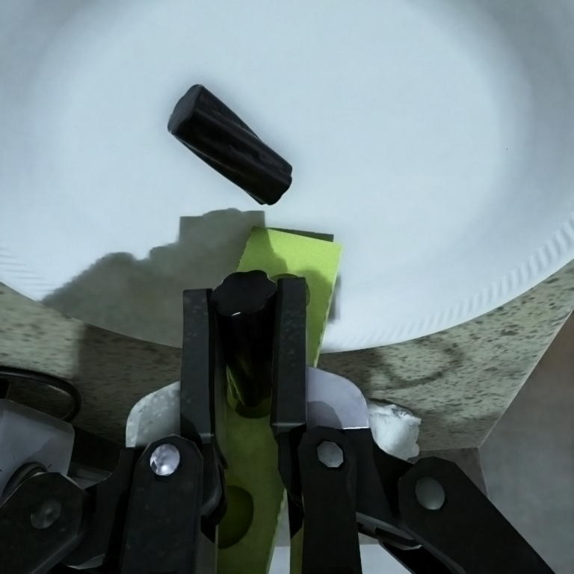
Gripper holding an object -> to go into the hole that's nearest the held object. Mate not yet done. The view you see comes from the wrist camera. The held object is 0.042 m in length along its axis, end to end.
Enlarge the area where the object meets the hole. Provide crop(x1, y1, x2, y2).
crop(170, 240, 390, 460)
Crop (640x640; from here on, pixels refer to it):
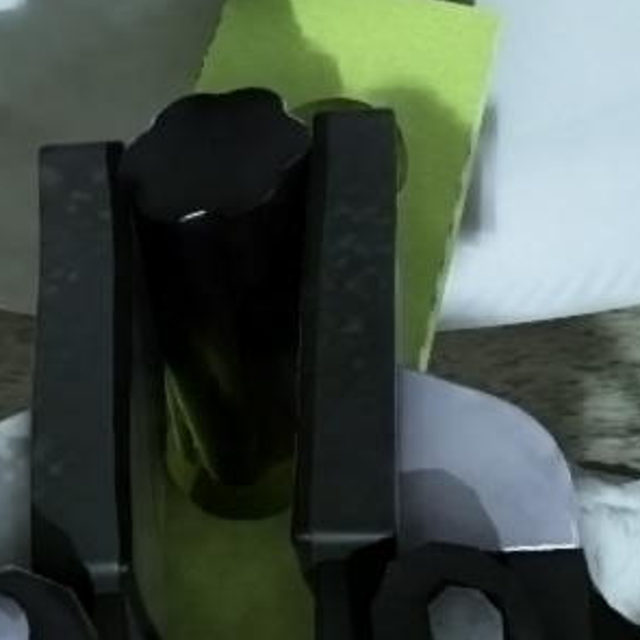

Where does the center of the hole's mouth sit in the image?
(250, 433)

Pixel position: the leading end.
(254, 423)

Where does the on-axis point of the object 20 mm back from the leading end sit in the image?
(232, 305)

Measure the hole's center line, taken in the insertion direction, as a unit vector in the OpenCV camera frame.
[-0.01, 0.52, 0.86]

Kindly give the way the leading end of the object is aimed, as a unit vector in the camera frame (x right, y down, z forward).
[0.05, 0.71, 0.70]

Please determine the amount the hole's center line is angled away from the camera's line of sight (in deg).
18.5

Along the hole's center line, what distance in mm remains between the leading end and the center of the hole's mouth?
3.0 mm

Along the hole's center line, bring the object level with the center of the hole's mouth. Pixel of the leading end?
(255, 433)

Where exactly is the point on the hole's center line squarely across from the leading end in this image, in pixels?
(249, 423)

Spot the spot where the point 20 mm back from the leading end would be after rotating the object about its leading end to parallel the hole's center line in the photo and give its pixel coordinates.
(243, 351)

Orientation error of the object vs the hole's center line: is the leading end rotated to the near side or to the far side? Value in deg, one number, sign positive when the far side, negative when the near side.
-14.4

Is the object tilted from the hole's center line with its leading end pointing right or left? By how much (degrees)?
1.2 degrees right
